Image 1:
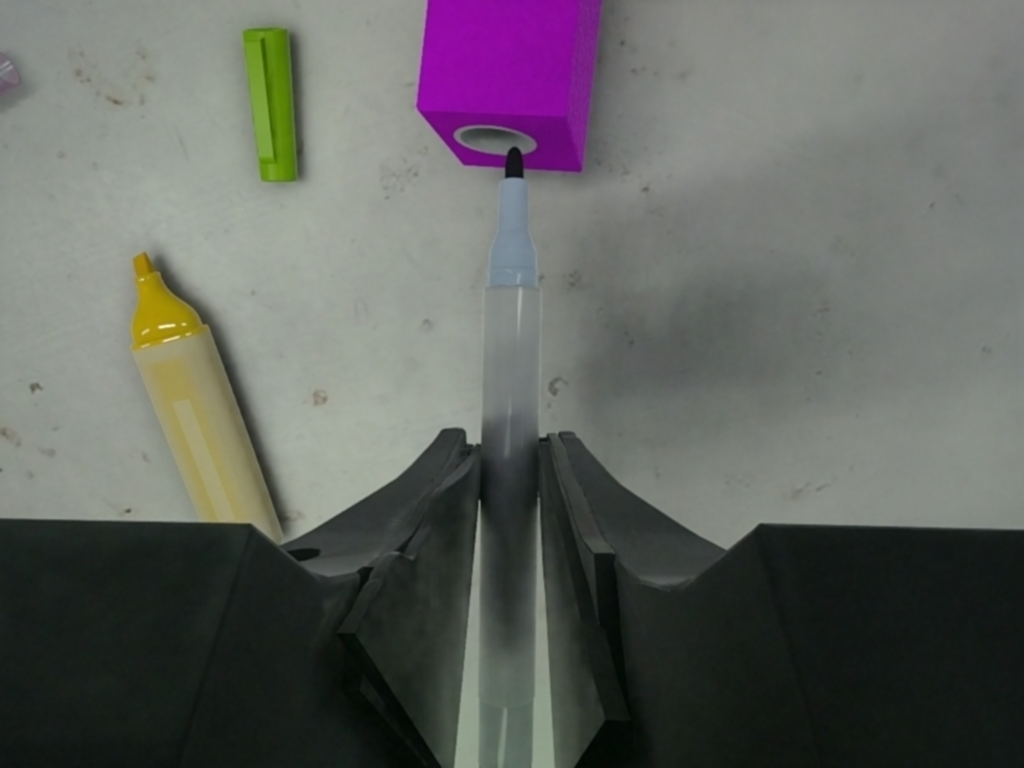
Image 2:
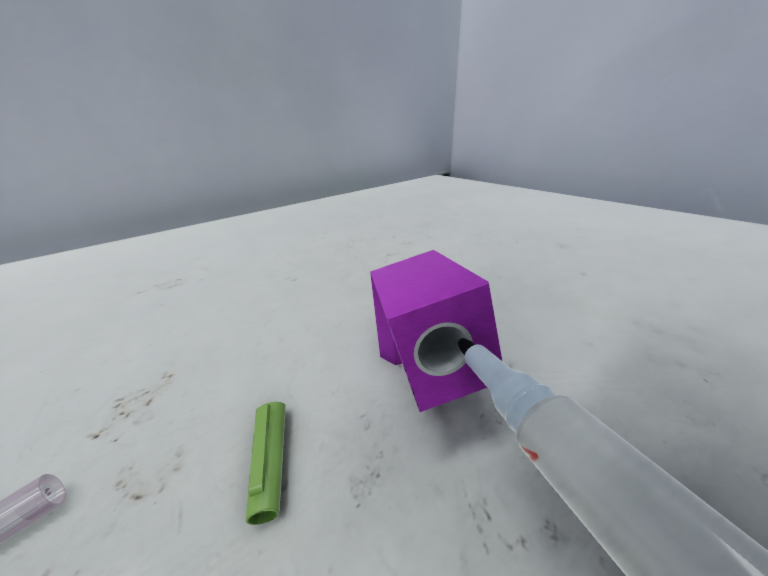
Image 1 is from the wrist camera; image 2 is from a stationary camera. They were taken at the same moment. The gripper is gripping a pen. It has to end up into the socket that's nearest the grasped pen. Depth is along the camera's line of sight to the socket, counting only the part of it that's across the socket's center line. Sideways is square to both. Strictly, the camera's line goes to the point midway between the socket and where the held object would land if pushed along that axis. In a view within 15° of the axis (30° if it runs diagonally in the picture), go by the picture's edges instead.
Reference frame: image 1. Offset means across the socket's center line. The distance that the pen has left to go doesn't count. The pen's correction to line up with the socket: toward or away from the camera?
Away
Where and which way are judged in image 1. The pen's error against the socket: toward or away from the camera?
Toward
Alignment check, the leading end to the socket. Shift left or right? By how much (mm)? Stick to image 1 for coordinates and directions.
4 mm left
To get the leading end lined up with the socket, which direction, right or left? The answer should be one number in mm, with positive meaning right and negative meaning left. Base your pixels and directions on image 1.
-4
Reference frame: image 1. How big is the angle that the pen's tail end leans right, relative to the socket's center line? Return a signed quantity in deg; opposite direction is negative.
6
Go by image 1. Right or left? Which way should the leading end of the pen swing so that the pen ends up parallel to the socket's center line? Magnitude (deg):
6 deg right
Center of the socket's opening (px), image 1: (495, 141)
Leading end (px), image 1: (514, 146)
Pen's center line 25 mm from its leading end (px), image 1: (512, 261)
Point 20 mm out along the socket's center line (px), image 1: (485, 230)
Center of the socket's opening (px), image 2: (443, 350)
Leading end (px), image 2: (460, 340)
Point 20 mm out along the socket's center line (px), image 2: (474, 397)
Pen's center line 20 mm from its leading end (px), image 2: (506, 384)
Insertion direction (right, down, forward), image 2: [-0.15, -0.32, 0.93]
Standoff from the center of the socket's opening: 2 mm
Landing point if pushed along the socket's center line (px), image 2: (457, 337)
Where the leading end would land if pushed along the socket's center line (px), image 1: (515, 138)
